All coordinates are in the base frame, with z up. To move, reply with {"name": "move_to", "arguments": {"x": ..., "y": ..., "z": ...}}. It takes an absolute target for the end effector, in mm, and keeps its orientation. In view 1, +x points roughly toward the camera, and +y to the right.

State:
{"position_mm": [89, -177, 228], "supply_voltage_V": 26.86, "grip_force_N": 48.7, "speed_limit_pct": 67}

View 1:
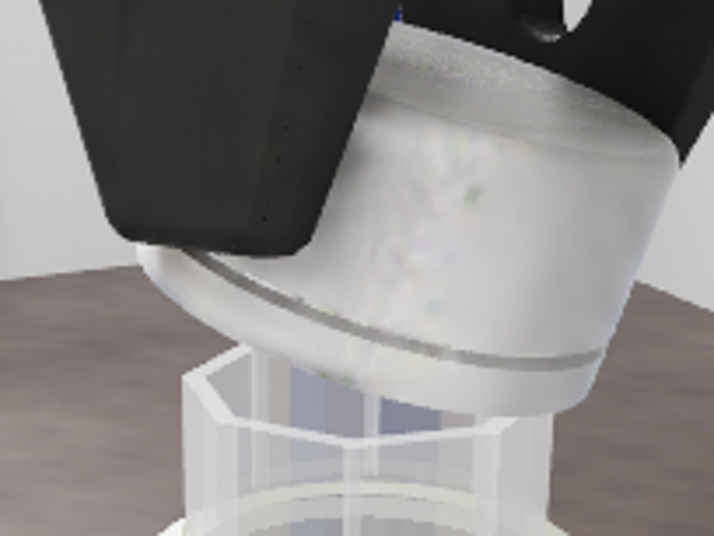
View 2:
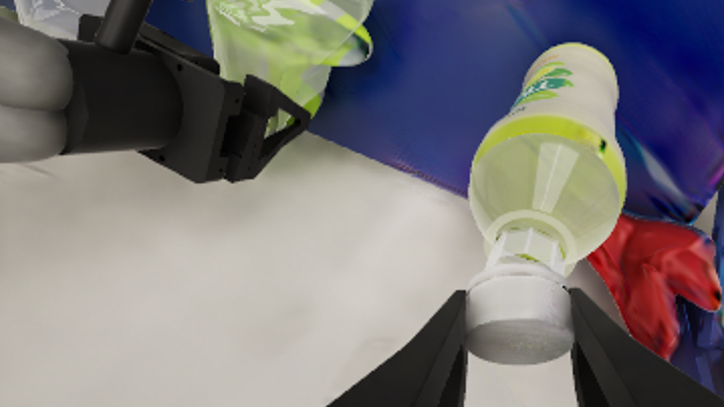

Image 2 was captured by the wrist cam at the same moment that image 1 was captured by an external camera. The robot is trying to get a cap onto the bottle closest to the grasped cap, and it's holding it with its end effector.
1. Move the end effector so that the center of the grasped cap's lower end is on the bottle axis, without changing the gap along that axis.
{"name": "move_to", "arguments": {"x": 89, "y": -177, "z": 228}}
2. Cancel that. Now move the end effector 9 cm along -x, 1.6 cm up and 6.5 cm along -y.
{"name": "move_to", "arguments": {"x": -1, "y": -242, "z": 244}}
